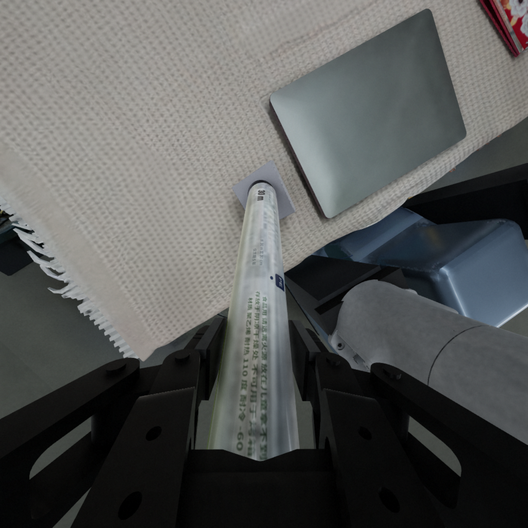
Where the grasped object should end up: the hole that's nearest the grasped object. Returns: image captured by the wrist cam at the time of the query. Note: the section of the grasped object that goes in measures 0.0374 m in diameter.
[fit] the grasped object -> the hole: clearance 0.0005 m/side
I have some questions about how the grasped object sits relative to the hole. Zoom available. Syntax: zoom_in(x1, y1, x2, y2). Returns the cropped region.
zoom_in(210, 160, 330, 280)
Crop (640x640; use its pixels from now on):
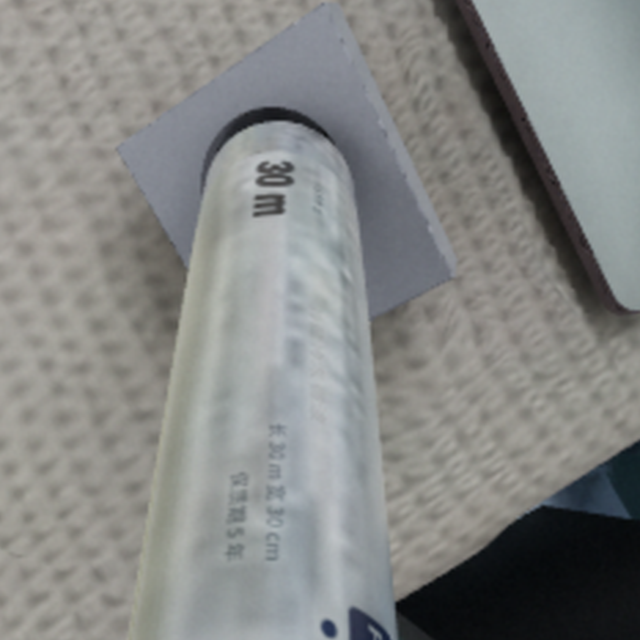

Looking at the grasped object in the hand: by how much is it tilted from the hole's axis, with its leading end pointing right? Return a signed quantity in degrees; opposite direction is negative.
-10

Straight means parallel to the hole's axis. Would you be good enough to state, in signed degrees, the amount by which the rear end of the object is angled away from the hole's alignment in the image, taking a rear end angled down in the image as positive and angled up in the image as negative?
+17°

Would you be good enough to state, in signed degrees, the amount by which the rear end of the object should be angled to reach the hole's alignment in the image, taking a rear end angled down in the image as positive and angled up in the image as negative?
-17°
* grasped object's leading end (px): (279, 195)
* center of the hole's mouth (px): (273, 190)
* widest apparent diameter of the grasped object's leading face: 148 px
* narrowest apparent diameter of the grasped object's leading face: 143 px
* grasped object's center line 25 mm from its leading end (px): (277, 247)
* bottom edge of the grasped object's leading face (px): (280, 263)
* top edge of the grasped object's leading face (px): (278, 118)
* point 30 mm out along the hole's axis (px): (245, 212)
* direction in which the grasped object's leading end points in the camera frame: [0.01, -0.75, 0.66]

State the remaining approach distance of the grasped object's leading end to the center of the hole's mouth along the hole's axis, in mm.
Can't tell exactly from this far: roughly 0 to 12 mm. A closer look would settle it.
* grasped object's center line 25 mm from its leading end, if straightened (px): (256, 214)
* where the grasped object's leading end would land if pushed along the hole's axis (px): (284, 191)
